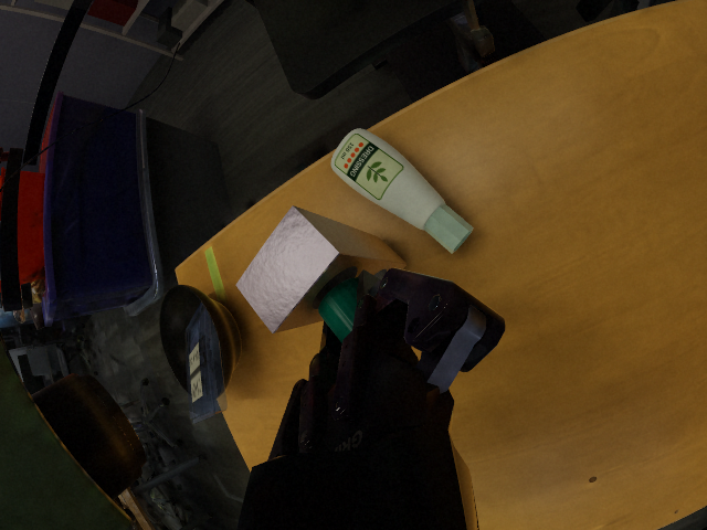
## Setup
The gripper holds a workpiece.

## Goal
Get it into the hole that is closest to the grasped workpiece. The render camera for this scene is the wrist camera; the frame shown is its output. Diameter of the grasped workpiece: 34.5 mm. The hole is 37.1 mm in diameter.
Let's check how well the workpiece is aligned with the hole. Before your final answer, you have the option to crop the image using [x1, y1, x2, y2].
[270, 220, 390, 340]
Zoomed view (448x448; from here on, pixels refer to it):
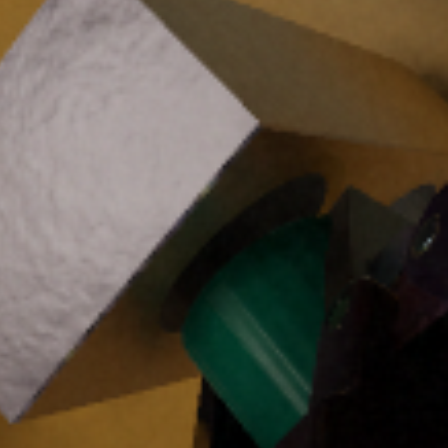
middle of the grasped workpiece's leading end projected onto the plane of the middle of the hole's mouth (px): [243, 261]
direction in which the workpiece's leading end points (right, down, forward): [-0.59, -0.68, 0.44]
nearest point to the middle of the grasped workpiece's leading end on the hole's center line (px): [265, 277]
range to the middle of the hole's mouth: 19.3 cm
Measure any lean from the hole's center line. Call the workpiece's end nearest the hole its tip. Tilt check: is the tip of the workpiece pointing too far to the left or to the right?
right
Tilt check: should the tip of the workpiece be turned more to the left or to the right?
left
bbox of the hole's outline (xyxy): [158, 173, 327, 333]
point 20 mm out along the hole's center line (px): [325, 341]
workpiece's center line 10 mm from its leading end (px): [298, 327]
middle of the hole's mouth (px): [245, 255]
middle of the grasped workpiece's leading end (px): [263, 283]
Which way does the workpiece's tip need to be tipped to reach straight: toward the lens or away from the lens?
Toward the lens, by 8°.
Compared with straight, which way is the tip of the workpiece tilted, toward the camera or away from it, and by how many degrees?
Away from the camera, 8°
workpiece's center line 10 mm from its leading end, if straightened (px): [303, 326]
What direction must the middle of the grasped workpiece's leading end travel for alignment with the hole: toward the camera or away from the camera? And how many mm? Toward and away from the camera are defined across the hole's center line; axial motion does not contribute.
Can't tell exactly from this view: probably between 7 mm toward and 4 mm away. A closer look or another angle would help.
